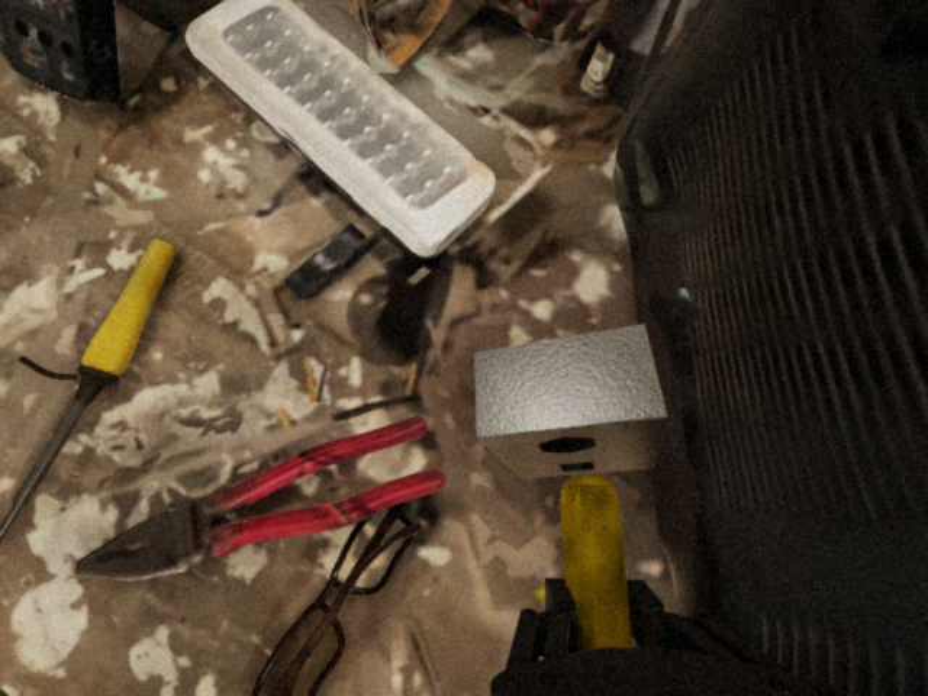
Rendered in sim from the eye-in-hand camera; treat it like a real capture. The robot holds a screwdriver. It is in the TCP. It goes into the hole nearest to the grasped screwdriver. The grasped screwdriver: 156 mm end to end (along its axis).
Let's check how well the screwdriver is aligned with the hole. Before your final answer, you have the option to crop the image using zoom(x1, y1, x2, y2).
zoom(450, 386, 760, 696)
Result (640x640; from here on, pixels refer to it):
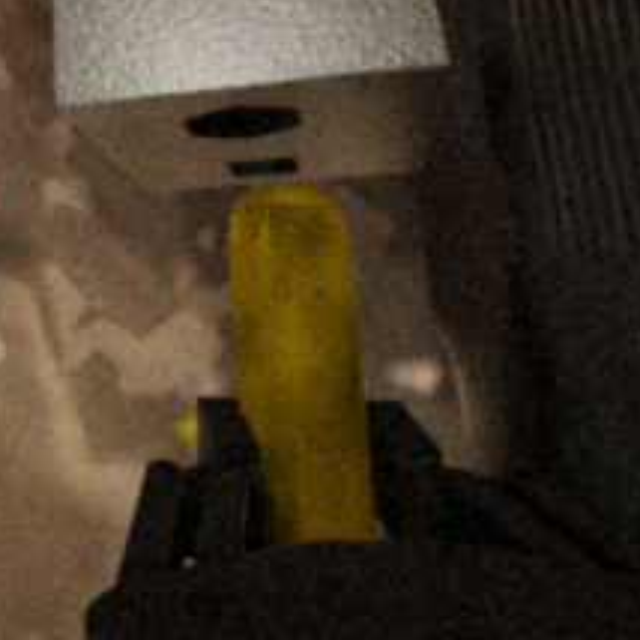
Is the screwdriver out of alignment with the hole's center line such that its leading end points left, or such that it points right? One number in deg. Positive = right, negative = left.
5
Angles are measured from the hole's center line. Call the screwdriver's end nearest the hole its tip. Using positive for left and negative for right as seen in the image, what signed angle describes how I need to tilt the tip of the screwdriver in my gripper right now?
5°
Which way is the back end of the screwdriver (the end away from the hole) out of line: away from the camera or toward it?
Away from the camera
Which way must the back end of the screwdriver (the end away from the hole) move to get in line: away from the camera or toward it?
Toward it
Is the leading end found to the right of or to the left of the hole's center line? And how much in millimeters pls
right, 7.4 mm
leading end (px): (286, 184)
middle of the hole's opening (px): (242, 123)
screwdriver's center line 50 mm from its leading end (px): (301, 452)
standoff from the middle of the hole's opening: 13.7 mm
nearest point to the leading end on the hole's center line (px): (250, 187)
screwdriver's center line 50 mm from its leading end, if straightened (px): (327, 460)
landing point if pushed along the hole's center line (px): (276, 120)
